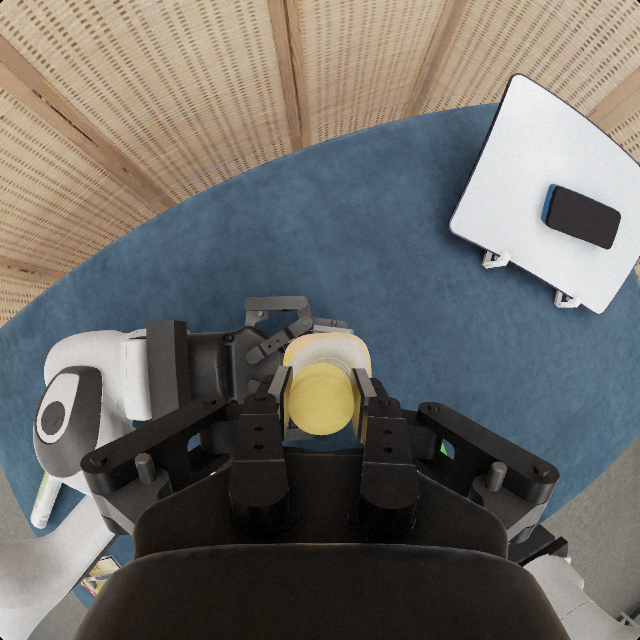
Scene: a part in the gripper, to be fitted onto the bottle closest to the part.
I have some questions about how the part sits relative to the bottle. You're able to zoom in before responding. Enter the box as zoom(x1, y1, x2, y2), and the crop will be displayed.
zoom(250, 320, 370, 440)
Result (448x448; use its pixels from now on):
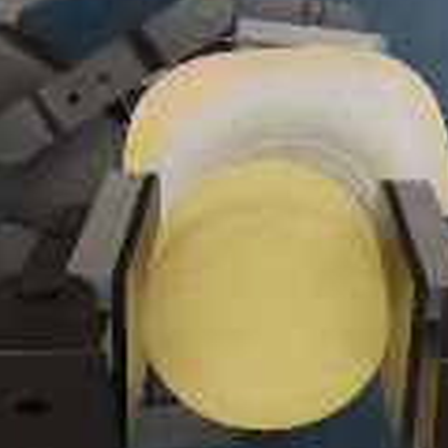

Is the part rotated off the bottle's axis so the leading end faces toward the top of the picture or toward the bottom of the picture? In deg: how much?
13° up

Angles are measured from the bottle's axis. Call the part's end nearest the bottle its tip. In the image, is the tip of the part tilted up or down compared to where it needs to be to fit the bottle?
up

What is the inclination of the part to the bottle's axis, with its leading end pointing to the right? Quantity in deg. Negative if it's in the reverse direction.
0

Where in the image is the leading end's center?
[265, 267]

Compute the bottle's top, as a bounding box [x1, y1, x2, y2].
[202, 165, 385, 343]

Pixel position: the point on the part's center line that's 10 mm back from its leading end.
[265, 298]

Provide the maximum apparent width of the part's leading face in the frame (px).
228

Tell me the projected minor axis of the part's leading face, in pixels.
206

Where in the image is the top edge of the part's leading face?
[265, 159]

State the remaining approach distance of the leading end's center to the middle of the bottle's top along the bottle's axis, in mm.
Hard to tell when looking along the axis: about 0 to 15 mm. A side view would settle it.

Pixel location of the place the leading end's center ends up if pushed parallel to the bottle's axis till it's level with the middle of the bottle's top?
[266, 258]
